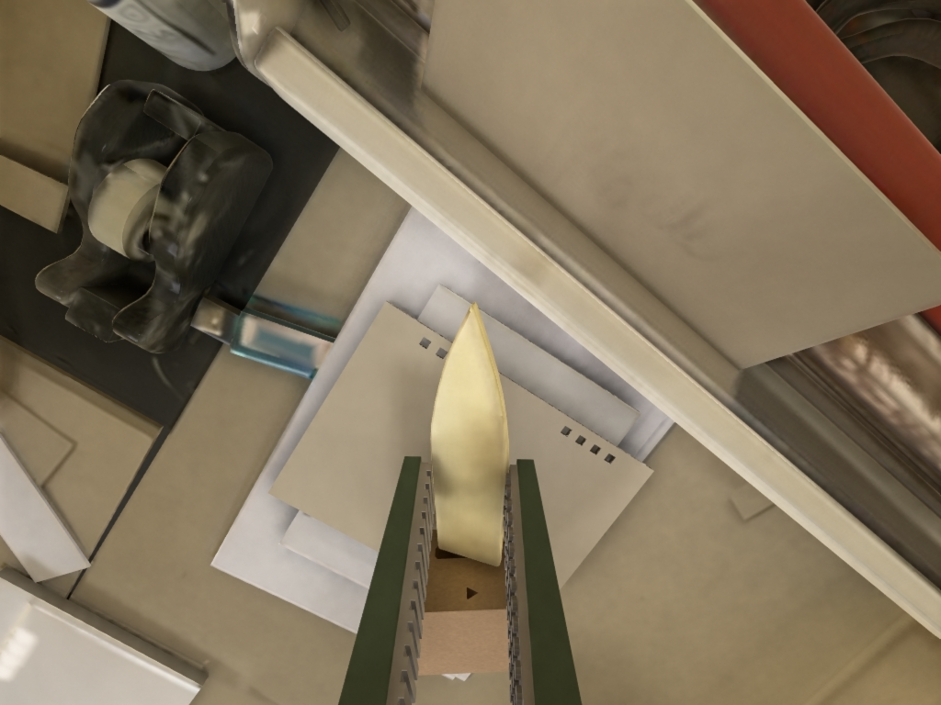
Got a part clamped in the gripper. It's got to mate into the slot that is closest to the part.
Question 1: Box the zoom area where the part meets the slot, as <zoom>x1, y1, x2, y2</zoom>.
<zoom>330, 390, 560, 620</zoom>
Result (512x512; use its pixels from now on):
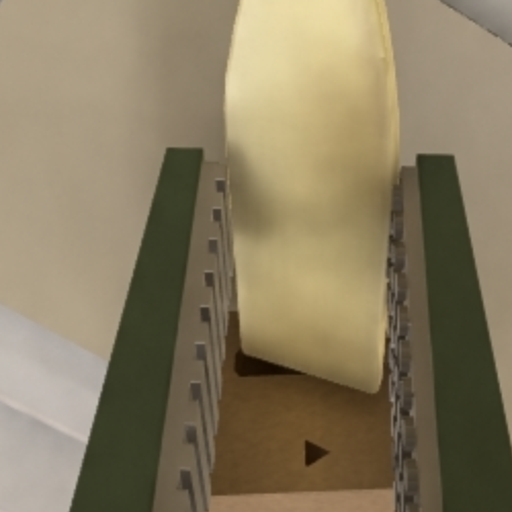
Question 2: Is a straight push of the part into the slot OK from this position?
No. Tilt the part's back end 4 deg away from the camera, pivoting on its leading end. Roll it 20 deg counterclockwise, as seen from its back end. Shift the part 2 mm away from the camera. Then push it straight in.
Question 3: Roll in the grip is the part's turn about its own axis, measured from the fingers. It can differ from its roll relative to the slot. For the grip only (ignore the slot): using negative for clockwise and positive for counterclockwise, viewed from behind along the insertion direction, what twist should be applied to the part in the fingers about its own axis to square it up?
16°
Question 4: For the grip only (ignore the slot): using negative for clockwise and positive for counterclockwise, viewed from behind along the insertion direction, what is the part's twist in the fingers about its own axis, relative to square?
-16°
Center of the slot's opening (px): (310, 359)
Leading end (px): (310, 366)
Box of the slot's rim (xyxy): [233, 342, 387, 377]
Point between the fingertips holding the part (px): (308, 228)
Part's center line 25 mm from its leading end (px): (311, 267)
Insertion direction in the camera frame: [0.02, 0.86, 0.51]
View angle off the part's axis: 31 deg
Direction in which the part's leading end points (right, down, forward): [0.00, 0.83, 0.56]
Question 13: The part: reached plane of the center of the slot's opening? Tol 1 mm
Yes
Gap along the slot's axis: 1 mm
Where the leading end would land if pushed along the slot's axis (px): (310, 368)
